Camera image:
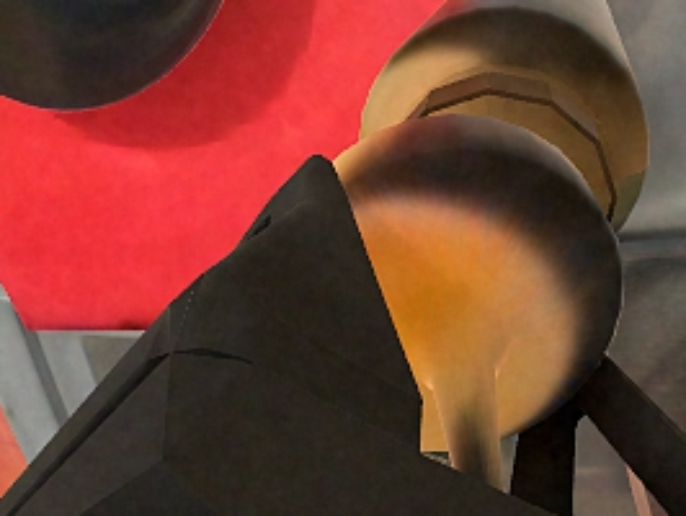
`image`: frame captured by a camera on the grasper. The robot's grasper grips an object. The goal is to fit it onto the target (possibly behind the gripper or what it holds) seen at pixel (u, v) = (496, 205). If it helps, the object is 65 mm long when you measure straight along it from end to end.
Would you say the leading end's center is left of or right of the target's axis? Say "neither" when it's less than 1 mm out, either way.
Left
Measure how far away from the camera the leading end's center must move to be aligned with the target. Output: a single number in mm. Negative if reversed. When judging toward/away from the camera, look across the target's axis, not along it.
2.4
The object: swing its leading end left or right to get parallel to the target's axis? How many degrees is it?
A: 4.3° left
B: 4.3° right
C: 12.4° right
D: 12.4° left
C
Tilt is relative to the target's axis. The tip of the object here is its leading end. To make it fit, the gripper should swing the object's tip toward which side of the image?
Right
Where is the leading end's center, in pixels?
[447, 271]
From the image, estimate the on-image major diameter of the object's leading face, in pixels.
324
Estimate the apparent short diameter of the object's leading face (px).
279
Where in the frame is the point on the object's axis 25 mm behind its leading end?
[470, 352]
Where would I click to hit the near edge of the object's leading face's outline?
[458, 113]
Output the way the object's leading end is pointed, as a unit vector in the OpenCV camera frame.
[-0.17, -0.36, 0.92]
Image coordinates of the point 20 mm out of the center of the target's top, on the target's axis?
[495, 246]
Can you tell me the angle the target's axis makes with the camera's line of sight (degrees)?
24.8
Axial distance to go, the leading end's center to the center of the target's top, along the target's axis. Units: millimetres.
36.1 mm
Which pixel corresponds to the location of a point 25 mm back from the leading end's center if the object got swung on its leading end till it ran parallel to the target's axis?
[436, 348]
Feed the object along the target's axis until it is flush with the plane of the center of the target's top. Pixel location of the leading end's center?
[458, 192]
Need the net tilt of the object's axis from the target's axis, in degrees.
12.4
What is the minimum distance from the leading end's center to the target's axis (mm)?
9.4
